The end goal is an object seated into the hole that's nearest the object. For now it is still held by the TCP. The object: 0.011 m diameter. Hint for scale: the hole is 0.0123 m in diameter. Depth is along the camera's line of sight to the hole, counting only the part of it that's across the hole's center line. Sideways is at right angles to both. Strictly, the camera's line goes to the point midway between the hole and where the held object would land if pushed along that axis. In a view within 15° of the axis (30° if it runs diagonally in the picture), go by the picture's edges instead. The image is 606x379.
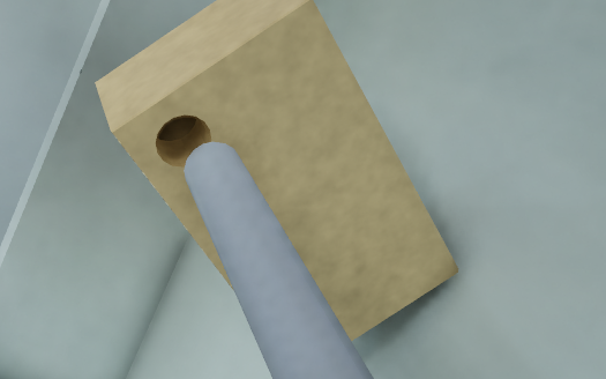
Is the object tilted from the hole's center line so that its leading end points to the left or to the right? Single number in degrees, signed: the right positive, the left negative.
1
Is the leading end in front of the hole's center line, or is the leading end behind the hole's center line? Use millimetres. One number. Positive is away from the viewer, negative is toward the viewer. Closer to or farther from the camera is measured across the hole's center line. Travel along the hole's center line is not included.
-4
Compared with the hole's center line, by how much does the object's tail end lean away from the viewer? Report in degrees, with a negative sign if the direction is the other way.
-1
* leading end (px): (210, 164)
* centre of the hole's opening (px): (183, 141)
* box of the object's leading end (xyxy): [183, 139, 236, 188]
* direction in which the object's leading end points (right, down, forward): [-0.21, -0.41, 0.89]
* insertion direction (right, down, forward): [-0.23, -0.42, 0.88]
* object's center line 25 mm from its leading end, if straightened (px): (247, 232)
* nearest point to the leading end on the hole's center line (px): (206, 185)
